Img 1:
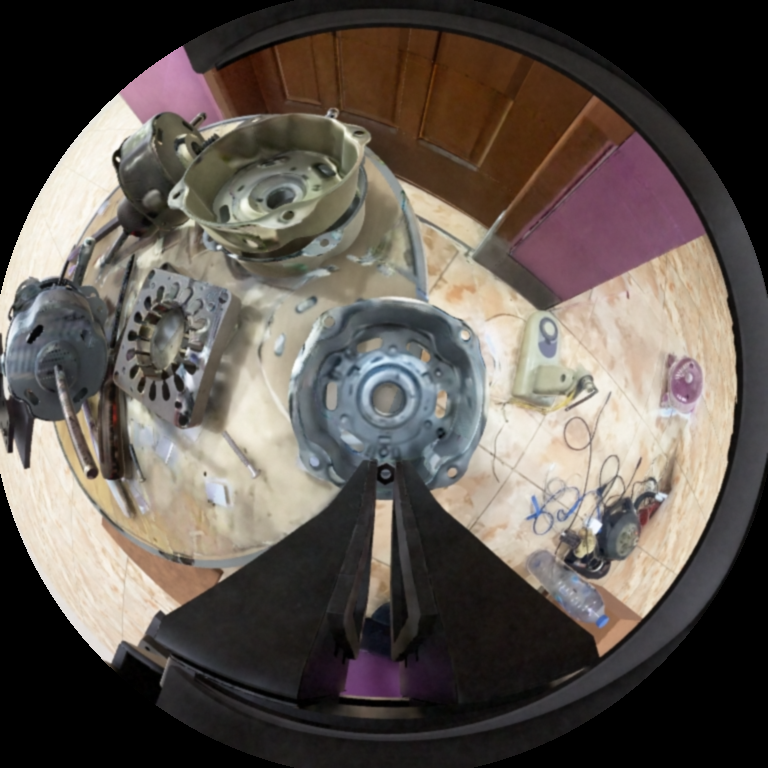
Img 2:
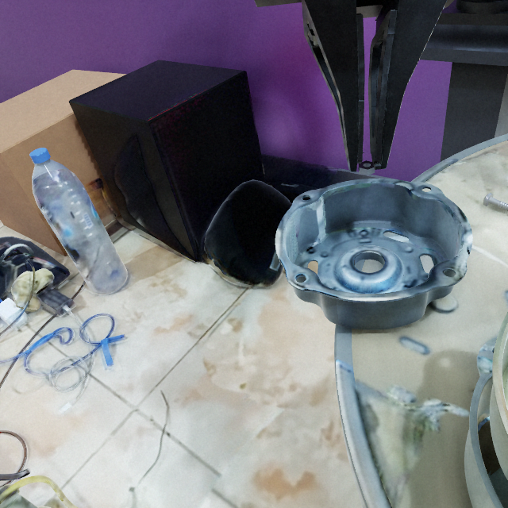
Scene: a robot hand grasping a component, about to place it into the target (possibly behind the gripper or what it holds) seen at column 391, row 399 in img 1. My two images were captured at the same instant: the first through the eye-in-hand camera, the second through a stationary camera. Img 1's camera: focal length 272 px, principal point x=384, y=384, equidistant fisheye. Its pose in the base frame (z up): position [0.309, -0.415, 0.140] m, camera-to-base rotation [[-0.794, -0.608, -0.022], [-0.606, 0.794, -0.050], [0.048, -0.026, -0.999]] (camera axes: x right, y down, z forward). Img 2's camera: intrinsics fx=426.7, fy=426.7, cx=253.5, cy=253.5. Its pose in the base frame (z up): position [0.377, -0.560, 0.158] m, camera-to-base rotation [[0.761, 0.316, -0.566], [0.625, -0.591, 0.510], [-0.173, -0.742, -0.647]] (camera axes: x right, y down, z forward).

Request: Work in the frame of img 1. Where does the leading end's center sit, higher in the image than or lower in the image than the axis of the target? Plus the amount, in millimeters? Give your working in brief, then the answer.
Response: Leading end at x=385, y=471, target at x=391, y=399
Gap along the axis ≈ 16.2 mm
Pushed straight in, it lands at x=383, y=460
Its miss has a component of 61.7 px down in the image
Scale that way ≈ 2.34 px/mm
Offset = 61.7 / 2.34 = 26.4 mm
Answer: 26.4 mm lower
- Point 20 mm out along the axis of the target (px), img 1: x=395, y=400
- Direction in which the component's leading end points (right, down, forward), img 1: [0.02, 0.03, 1.00]
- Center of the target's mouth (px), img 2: x=368, y=230
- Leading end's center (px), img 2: x=366, y=170
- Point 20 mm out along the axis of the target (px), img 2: x=368, y=195
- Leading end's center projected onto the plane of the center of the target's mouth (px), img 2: x=366, y=198
